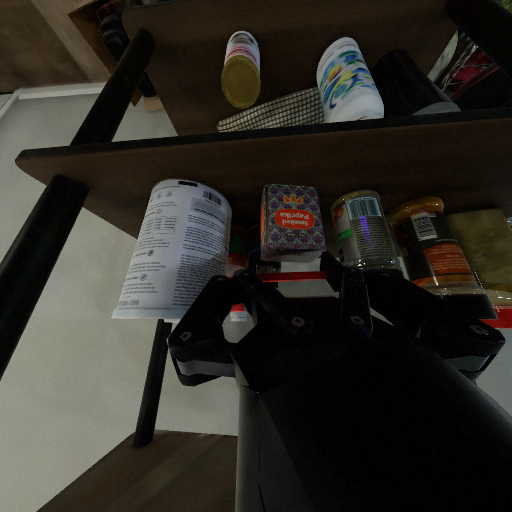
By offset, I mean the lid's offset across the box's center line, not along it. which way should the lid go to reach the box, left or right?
right
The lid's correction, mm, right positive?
4.3 mm
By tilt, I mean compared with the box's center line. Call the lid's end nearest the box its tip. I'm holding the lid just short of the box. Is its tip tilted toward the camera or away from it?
Toward the camera.
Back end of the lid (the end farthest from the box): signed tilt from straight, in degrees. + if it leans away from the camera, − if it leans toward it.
11°
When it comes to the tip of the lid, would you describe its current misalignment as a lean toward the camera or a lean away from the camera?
Toward
